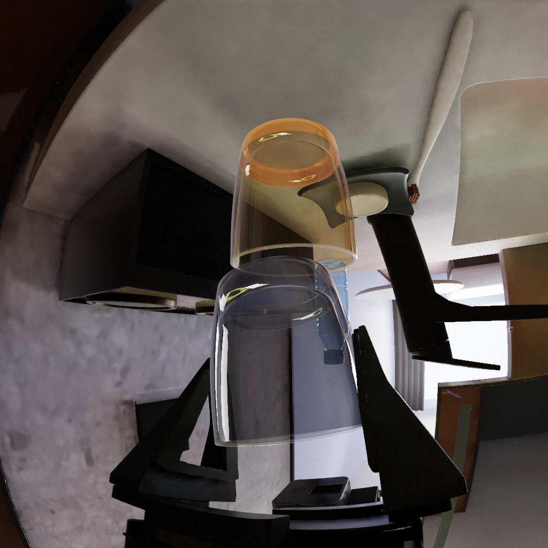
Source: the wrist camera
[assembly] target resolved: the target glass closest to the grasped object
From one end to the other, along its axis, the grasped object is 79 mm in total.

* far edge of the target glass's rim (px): (292, 276)
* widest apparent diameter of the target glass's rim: 121 px
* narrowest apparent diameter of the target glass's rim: 29 px
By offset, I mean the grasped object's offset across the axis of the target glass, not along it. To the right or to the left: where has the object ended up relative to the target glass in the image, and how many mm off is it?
To the left, 11.1 mm
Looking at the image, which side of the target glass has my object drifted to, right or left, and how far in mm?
Left, 11.1 mm
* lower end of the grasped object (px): (274, 287)
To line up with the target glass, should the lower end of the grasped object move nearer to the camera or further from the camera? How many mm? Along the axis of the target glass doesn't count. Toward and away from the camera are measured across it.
Can't tell exactly from this view: probably between 5.0 mm nearer and 6.0 mm further. A closer look or another angle would help.
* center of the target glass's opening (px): (294, 264)
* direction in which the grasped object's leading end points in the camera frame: [-0.11, -0.84, 0.52]
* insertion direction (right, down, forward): [-0.02, -0.98, 0.20]
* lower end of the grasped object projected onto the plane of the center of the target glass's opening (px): (274, 263)
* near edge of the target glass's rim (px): (296, 246)
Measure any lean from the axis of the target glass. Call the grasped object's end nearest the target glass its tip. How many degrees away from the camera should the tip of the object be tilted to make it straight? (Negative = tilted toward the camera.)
-20°
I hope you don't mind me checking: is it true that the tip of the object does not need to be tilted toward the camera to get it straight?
No
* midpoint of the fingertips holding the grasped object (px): (282, 351)
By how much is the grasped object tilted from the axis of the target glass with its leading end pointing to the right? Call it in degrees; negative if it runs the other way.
-6
